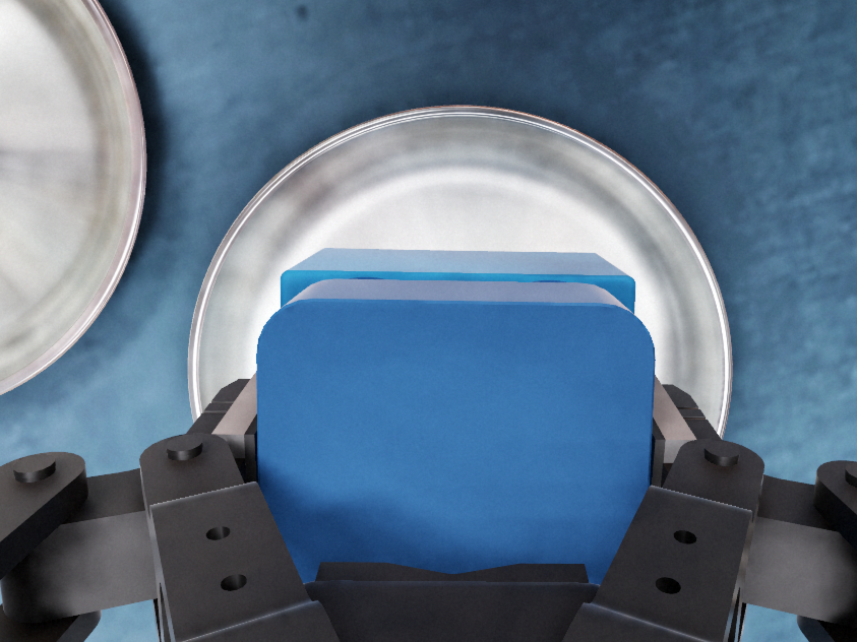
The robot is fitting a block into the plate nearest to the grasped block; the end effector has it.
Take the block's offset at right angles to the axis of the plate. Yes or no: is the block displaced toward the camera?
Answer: Yes

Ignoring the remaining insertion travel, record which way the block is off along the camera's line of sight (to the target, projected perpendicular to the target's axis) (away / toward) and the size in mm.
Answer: Toward, 5.8 mm

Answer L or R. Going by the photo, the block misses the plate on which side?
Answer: L

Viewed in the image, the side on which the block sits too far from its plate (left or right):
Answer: Left

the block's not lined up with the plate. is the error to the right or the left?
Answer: to the left
